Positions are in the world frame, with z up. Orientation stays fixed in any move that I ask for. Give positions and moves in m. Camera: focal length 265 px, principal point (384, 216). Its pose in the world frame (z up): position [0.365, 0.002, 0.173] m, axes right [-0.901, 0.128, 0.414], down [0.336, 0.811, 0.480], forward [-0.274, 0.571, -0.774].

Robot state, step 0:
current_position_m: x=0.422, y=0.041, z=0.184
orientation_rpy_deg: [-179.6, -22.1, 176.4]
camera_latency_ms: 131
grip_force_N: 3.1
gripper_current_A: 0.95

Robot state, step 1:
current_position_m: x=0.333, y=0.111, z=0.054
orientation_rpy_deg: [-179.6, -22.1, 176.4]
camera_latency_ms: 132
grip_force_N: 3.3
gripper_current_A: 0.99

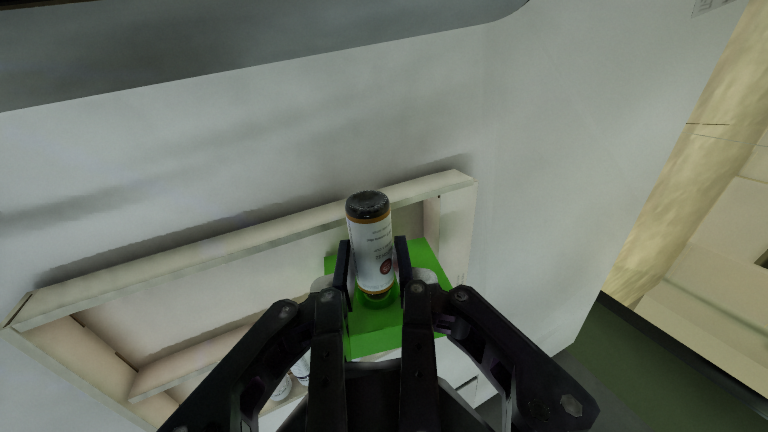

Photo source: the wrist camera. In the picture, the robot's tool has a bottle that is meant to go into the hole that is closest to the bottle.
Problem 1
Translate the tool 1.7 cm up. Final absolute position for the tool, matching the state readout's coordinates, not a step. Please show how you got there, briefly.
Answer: Now at x=0.333, y=0.111, z=0.054
Move by x=0.000, y=0.000, z=0.017
x: 0.333 + 0.000 = 0.333
y: 0.111 + 0.000 = 0.111
z: 0.054 + 0.017 = 0.071
Answer: x=0.333, y=0.111, z=0.071
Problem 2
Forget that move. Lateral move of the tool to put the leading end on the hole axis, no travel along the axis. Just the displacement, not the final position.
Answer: x=-0.001, y=0.000, z=-0.002
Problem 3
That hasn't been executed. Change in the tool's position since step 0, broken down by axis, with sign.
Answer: x=-0.089, y=0.070, z=-0.130
